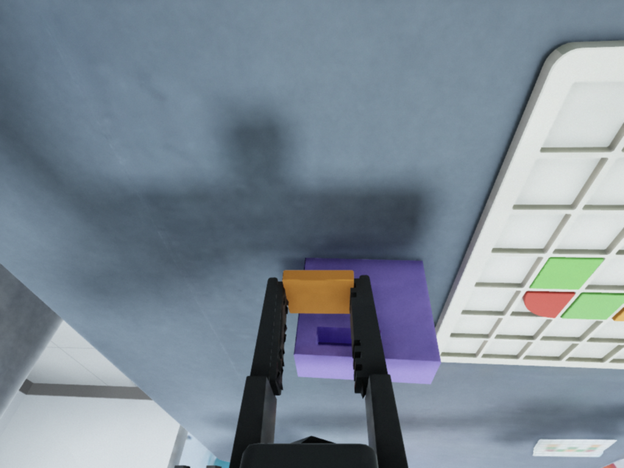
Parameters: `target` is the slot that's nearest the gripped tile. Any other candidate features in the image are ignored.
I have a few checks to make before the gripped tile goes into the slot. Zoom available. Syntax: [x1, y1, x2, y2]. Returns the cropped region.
[200, 180, 430, 410]
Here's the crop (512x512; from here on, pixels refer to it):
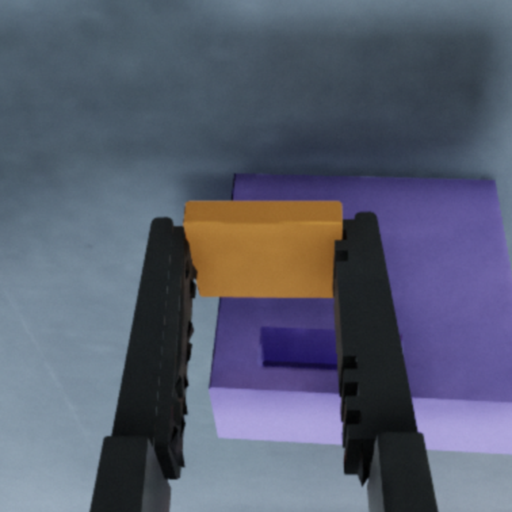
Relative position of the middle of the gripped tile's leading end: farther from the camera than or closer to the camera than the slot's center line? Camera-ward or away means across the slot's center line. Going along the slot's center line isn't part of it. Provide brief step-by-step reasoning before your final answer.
Leading end at (268, 287), slot at (330, 349)
Gap along the axis ≈ 26.2 mm
Pushed straight in, it lands at (272, 353)
Its miss has a component of 5.2 px closer to the camera
Scale that way ≈ 4.3 px/mm
Offset = 5.2 / 4.3 = 1.2 mm
So: Closer
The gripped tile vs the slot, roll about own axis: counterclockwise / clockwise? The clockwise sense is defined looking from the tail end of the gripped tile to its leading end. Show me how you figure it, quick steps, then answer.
Across its leading end, its midline runs from (200, 286) to (337, 287)
Matched to the slot, that would run from (200, 284) to (337, 290)
So it's rolled about 2° counterclockwise
So: Counterclockwise
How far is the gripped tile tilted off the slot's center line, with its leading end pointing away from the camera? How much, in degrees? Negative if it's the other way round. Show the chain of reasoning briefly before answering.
Leading end at (268, 287)
20 mm back along its center line: (264, 231)
If it were straight, that would be at (264, 224)
The difference has a component of 7.2 px closer to the camera
At about 4.74 px/mm, that's 7.2 / 4.74 = 1.5 mm
Its tail end leans asin(1.5 / 20) = 4° that way, so its leading end points farther from the camera
So: +4
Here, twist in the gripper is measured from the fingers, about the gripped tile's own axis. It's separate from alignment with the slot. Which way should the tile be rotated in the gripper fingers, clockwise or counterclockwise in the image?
Counterclockwise
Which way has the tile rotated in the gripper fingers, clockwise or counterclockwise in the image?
Clockwise
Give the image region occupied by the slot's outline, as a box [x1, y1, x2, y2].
[256, 326, 404, 373]
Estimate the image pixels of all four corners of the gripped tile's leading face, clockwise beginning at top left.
(201, 276), (337, 277), (338, 298), (199, 297)
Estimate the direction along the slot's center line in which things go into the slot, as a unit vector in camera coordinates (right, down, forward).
[0.05, 0.70, 0.72]
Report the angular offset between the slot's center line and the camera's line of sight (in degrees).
28°
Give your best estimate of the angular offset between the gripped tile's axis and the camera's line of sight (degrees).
28°
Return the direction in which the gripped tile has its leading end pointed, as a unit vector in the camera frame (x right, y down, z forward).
[0.06, 0.64, 0.77]
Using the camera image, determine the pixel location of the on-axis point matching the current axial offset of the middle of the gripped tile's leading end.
(333, 282)
